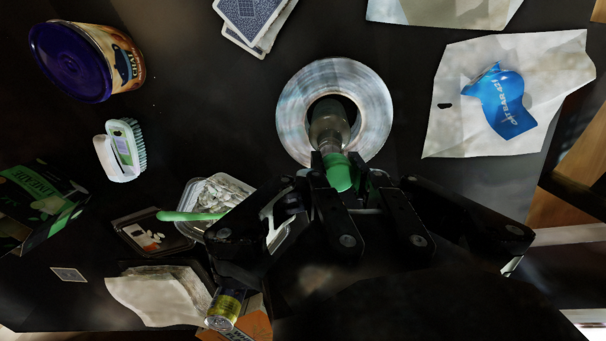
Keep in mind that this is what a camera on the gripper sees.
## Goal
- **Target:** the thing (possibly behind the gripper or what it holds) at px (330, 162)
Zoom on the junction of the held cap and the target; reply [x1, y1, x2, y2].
[270, 110, 370, 210]
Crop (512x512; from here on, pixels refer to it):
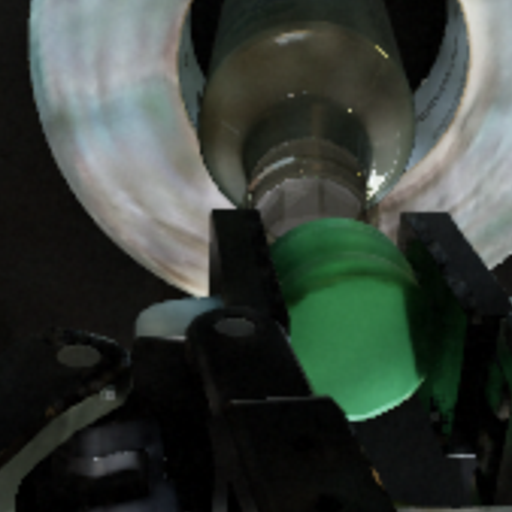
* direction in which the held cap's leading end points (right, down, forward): [-0.04, -0.46, 0.89]
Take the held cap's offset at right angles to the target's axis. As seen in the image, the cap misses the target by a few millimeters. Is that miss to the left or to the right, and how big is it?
To the right, 2.7 mm
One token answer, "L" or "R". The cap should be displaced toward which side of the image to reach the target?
L
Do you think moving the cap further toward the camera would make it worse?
Yes
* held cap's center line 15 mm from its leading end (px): (346, 338)
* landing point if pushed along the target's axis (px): (325, 249)
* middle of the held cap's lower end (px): (328, 291)
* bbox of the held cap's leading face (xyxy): [247, 216, 408, 361]
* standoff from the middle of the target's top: 1.48 cm
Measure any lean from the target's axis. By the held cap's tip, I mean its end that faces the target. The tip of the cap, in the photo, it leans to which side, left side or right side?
left
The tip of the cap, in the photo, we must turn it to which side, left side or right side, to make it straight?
right
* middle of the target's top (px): (309, 267)
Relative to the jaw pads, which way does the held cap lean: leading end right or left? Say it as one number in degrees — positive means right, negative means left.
0
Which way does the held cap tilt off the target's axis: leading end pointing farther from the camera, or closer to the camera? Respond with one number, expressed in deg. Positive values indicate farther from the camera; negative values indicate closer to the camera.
1
